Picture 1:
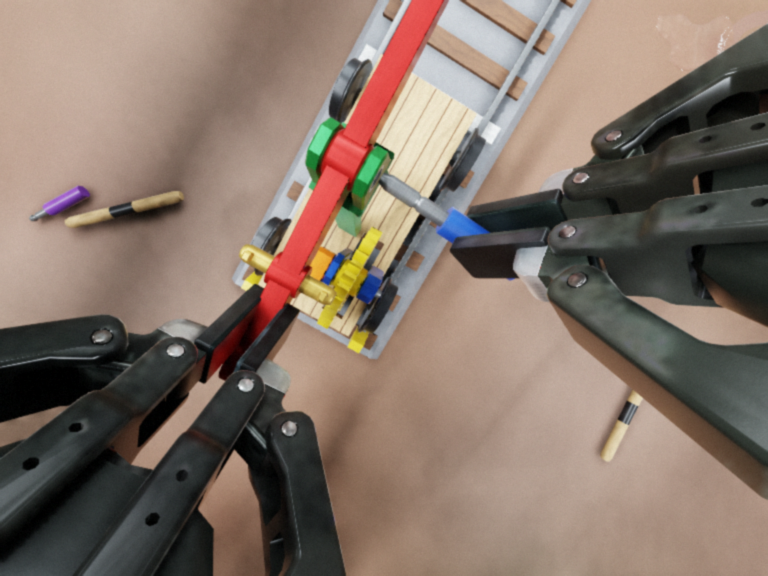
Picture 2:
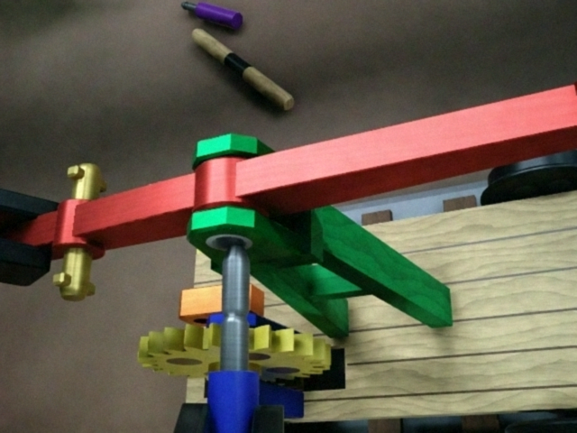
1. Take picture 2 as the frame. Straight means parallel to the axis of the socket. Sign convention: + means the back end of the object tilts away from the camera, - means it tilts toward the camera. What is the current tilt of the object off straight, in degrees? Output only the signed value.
+6
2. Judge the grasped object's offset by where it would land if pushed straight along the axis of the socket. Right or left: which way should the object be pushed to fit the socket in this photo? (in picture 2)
It should be pushed to the left.
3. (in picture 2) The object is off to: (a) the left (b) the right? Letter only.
b
